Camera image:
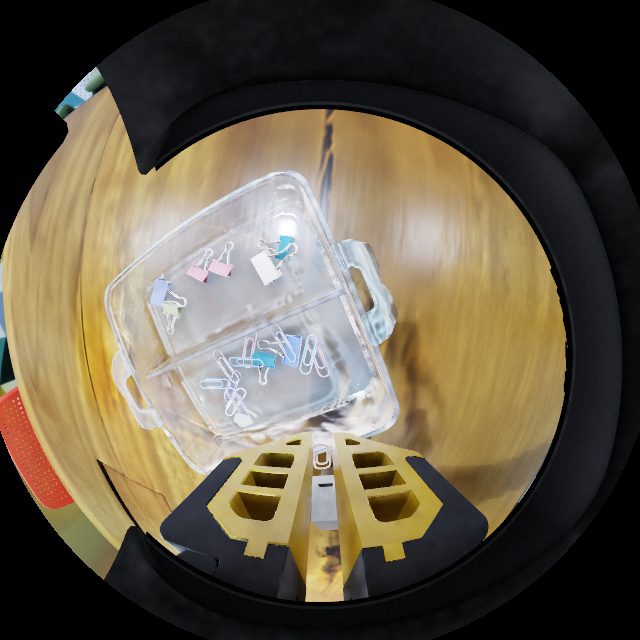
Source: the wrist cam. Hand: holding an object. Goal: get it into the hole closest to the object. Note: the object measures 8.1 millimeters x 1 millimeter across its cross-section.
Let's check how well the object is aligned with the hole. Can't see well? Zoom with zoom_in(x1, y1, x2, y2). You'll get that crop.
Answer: zoom_in(270, 410, 370, 510)
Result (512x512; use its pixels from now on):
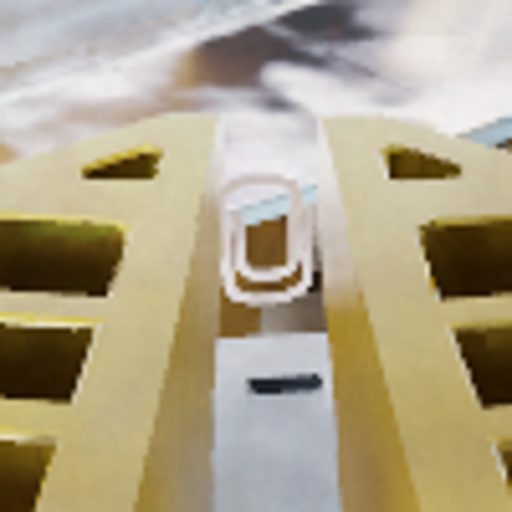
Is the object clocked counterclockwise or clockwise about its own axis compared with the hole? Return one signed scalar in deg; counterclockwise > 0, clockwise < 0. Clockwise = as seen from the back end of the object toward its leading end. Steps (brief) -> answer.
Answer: Across its leading end, its midline runs from (237, 303) to (300, 296)
Matched to the hole, that would run from (237, 300) to (300, 299)
So it's rolled about 6° counterclockwise
Answer: +6
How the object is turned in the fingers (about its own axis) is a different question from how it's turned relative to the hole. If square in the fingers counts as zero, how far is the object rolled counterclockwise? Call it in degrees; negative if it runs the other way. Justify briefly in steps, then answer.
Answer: Across its leading end, its midline runs from (237, 303) to (300, 296)
Square in the fingers, that would run from (237, 300) to (300, 299)
So it's rolled about 6° counterclockwise
Answer: +6
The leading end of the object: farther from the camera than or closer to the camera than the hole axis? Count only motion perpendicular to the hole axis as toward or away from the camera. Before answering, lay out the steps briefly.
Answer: Leading end at (269, 300), hole at (283, 384)
Gap along the axis ≈ 32.7 mm
Pushed straight in, it lands at (306, 402)
Its miss has a component of 24.4 px closer to the camera
Scale that way ≈ 7.47 px/mm
Offset = 24.4 / 7.47 = 3.3 mm
Answer: Closer
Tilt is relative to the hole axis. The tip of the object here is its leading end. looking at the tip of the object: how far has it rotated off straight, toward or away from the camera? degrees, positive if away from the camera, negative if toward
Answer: +6°
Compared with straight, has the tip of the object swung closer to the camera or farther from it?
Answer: farther
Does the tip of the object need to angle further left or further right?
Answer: Further right
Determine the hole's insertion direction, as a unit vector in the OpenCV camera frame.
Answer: [0.14, 0.86, 0.49]
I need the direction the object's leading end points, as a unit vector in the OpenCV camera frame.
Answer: [0.02, 0.83, 0.55]
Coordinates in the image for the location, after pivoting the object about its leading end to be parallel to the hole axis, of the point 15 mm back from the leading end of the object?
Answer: (245, 234)
